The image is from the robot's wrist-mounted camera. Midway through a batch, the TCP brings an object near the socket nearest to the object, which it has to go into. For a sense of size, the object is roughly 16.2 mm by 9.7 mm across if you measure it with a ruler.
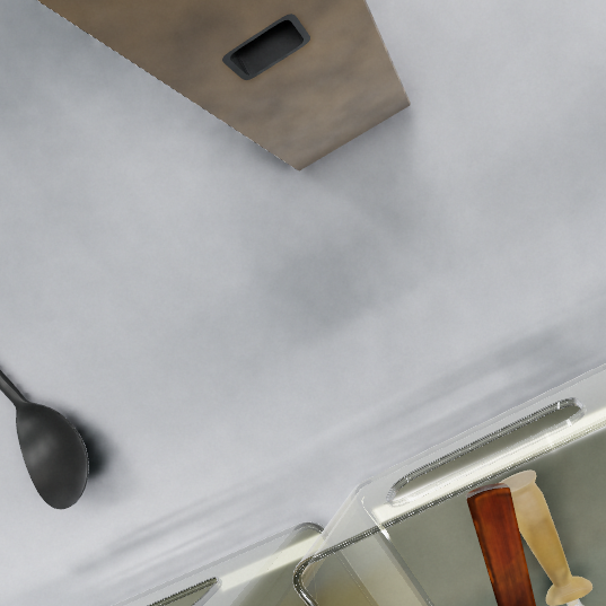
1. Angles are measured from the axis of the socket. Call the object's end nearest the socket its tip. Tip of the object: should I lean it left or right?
Left.
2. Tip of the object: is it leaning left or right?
Right.
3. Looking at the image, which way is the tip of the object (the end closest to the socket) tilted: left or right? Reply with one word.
right
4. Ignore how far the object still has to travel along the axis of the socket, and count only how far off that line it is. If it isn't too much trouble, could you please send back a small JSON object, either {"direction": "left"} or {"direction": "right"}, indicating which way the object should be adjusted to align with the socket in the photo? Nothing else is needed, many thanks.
{"direction": "right"}
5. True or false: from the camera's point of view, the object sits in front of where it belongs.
False
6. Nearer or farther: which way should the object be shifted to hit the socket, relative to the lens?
Nearer
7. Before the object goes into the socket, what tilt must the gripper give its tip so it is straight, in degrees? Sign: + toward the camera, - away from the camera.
+8°
